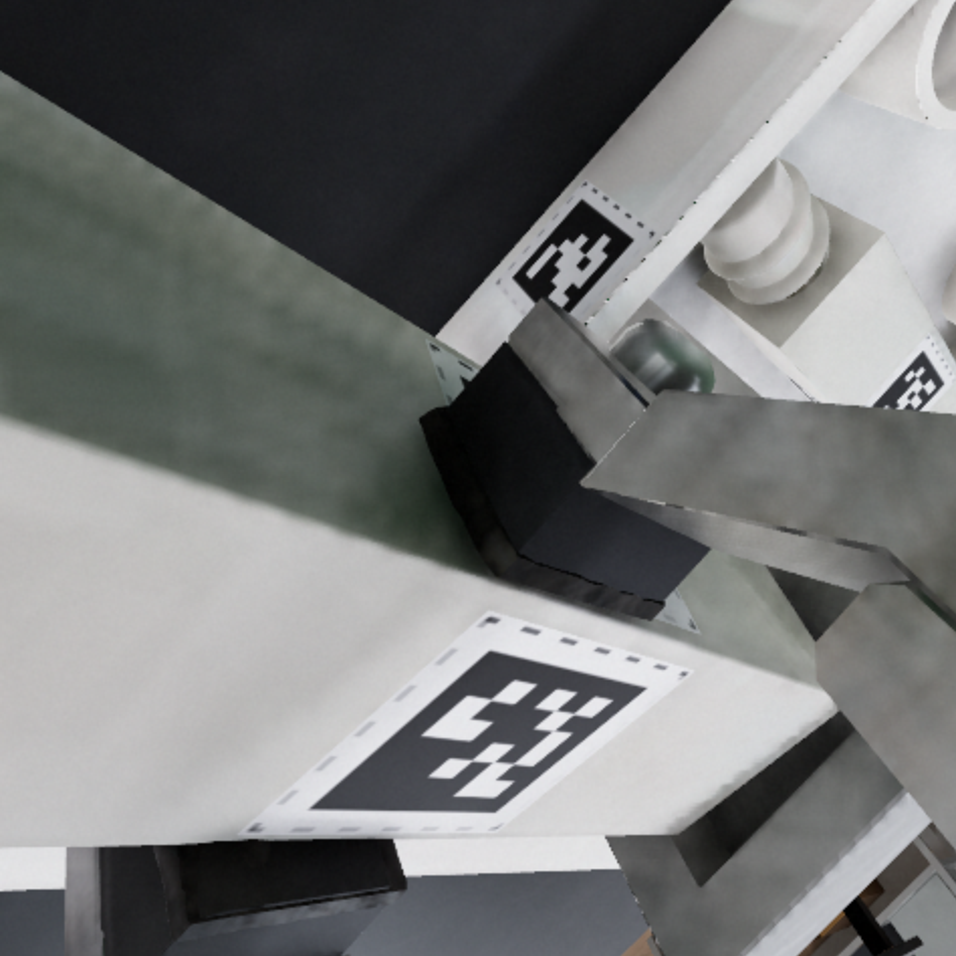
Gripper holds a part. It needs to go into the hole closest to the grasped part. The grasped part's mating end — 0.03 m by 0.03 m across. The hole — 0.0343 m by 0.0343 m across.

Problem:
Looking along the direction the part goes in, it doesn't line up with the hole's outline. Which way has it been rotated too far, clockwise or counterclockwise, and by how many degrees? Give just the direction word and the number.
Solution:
clockwise 8
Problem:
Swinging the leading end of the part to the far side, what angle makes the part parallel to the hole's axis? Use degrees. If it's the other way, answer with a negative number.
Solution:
2
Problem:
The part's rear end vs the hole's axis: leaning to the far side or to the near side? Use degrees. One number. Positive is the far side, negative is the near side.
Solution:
2
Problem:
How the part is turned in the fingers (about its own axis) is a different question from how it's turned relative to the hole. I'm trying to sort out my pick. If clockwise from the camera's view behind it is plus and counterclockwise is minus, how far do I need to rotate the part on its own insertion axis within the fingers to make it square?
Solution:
-8°
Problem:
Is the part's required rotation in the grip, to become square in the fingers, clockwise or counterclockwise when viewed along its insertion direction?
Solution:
Counterclockwise
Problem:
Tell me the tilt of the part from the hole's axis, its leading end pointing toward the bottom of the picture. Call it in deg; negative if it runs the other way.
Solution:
1
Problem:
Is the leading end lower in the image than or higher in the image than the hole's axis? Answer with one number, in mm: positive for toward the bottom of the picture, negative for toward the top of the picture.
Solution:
-2.6
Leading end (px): [709, 666]
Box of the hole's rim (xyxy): [581, 522, 882, 889]
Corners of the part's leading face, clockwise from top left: [597, 640], [737, 521], [854, 700], [677, 835]
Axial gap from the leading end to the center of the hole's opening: 3.0 mm
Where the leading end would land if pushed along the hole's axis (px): [719, 669]
